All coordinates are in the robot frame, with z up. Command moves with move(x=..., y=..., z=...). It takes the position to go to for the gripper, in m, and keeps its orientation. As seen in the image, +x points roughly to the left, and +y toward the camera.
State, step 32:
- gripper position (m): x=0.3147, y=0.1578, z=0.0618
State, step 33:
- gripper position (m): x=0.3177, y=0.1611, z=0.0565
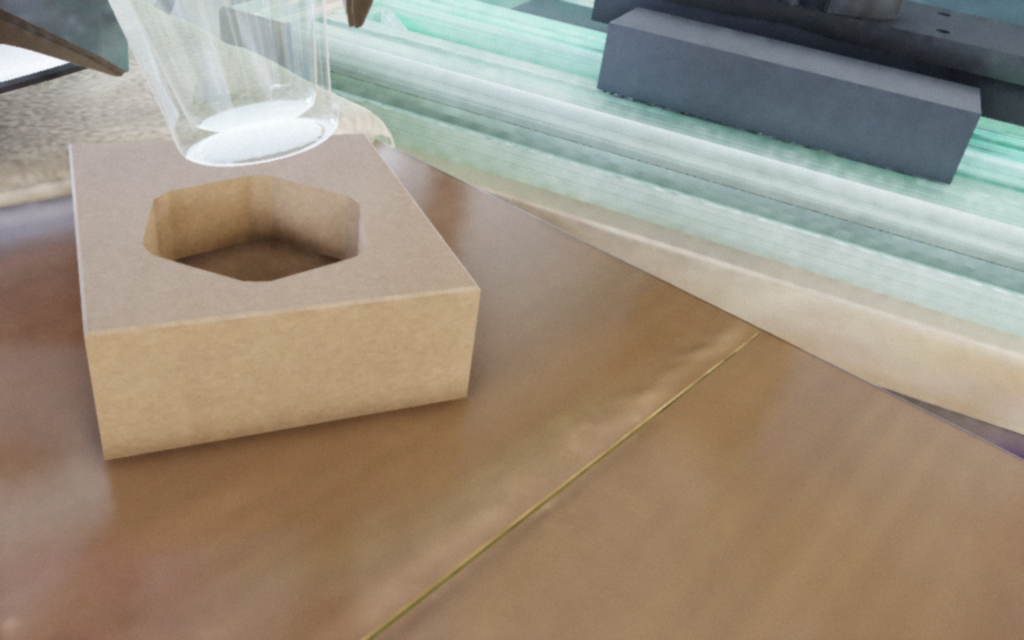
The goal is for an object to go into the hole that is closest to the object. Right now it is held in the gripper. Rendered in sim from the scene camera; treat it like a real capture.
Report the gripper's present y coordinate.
0.1611
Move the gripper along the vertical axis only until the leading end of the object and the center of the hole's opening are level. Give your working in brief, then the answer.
Now at x=0.3177, y=0.1611, z=0.0565
Move by x=0.0000, y=0.0000, z=-0.0052
x: 0.3177 + 0.0000 = 0.3177
y: 0.1611 + 0.0000 = 0.1611
z: 0.0565 - 0.0052 = 0.0513
=> move(x=0.3177, y=0.1611, z=0.0513)
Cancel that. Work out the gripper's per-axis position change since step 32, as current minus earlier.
x=0.0030, y=0.0033, z=-0.0053
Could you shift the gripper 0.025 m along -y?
move(x=0.3177, y=0.1361, z=0.0565)
